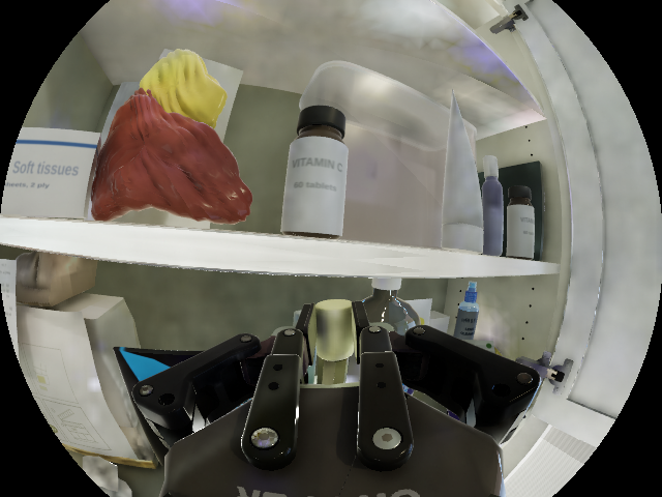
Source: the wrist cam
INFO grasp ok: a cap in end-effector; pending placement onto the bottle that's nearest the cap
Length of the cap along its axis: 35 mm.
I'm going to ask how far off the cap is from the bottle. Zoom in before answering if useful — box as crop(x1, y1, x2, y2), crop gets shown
crop(270, 280, 380, 390)
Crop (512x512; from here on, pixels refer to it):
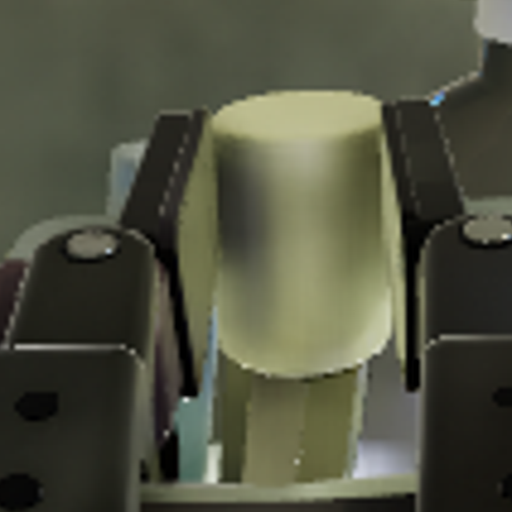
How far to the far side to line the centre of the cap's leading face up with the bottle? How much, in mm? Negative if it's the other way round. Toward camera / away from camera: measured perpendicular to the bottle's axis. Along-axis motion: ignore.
2.0
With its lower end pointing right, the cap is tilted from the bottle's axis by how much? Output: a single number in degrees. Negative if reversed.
7
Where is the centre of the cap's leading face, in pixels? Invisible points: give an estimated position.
(304,337)
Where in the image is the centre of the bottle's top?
(299,347)
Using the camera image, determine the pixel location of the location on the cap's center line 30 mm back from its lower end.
(296,145)
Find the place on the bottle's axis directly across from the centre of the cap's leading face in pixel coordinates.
(301,331)
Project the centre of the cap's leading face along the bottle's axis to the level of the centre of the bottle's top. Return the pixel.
(303,354)
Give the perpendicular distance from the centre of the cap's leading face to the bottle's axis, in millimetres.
2.0 mm
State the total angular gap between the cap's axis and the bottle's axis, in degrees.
7 deg
